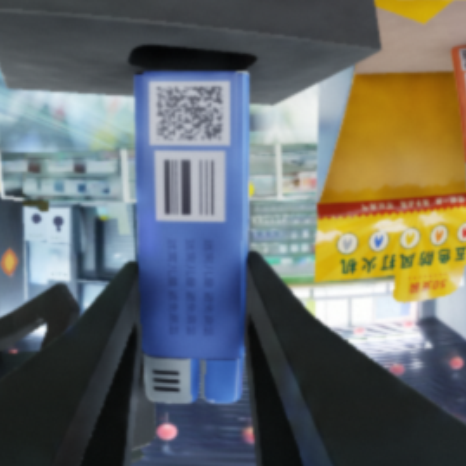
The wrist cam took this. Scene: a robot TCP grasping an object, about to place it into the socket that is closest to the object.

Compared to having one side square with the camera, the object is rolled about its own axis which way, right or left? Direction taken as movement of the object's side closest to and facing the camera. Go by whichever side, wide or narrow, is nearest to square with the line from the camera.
left

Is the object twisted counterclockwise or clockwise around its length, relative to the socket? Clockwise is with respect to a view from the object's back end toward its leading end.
counterclockwise

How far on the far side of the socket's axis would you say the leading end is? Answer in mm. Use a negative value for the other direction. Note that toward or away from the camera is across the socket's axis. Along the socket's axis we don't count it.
0

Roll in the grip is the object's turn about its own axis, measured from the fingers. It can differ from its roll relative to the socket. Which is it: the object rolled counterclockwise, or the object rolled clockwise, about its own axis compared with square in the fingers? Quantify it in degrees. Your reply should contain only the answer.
counterclockwise, 5°

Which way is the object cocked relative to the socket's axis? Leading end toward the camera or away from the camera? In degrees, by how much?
toward, 15°

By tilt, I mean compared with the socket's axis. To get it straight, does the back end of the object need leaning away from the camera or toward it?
Toward the camera
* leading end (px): (192, 72)
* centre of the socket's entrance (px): (192, 60)
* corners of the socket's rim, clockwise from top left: (135, 43), (264, 55), (238, 74), (124, 65)
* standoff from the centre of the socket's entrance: 3 mm
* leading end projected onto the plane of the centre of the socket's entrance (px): (192, 60)
